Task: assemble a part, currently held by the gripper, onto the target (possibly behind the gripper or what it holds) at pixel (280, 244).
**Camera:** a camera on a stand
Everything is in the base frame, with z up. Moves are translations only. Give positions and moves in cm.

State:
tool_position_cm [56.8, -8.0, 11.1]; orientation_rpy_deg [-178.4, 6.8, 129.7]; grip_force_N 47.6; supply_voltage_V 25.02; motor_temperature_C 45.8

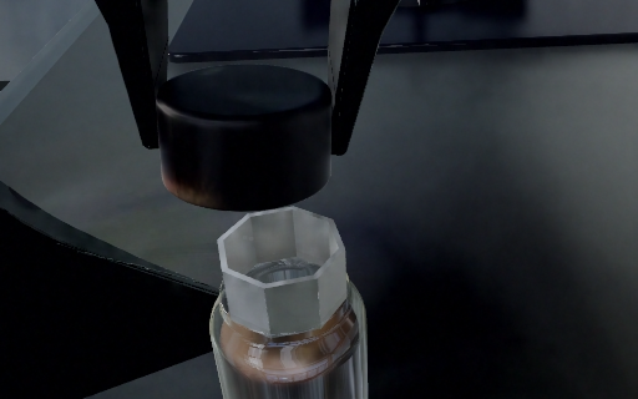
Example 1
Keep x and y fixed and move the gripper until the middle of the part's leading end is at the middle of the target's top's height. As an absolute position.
[56.8, -8.0, 9.0]

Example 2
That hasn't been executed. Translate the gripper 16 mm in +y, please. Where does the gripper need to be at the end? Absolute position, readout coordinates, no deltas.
[56.8, -6.4, 11.1]
